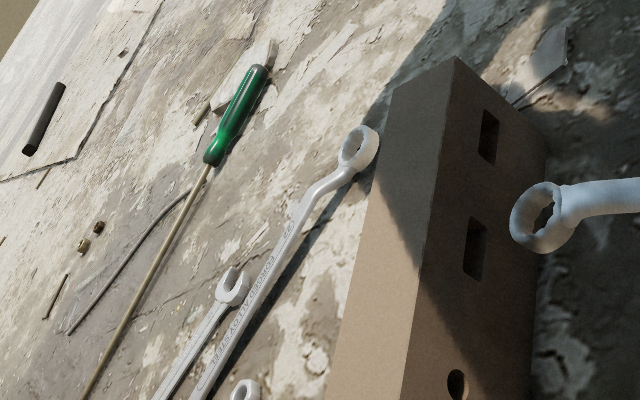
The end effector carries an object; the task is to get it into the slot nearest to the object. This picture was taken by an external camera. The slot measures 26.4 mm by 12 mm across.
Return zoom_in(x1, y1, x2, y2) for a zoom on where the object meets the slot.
zoom_in(390, 170, 620, 400)
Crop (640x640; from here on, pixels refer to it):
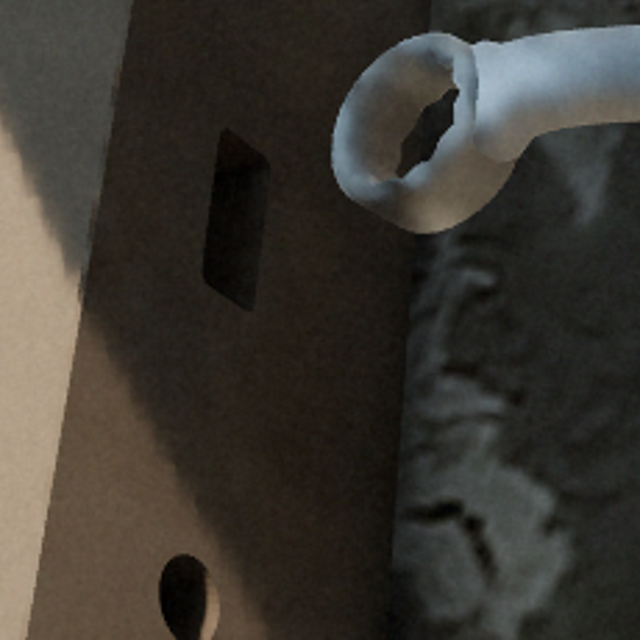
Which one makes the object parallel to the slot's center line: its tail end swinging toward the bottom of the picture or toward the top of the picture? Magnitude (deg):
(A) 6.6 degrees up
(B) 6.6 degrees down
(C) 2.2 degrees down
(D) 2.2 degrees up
B
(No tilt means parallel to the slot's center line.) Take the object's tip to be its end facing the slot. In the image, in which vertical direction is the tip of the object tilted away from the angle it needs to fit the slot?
Down
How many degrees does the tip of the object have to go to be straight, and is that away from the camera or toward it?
2.9°, toward the camera
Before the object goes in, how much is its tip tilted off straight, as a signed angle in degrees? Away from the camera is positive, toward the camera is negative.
+2.9°
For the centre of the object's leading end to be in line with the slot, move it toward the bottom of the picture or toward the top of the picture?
down
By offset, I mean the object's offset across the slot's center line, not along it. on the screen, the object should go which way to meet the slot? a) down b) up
a
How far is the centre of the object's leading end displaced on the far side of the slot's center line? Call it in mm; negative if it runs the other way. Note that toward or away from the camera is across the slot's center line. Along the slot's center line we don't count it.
0.9
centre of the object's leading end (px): [354, 166]
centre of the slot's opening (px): [237, 218]
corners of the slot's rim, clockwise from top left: [220, 123], [271, 161], [253, 316], [200, 279]
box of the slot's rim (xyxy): [200, 123, 271, 316]
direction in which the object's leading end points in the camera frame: [-0.56, 0.38, 0.73]
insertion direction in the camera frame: [-0.64, 0.28, 0.72]
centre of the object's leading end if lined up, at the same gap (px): [356, 183]
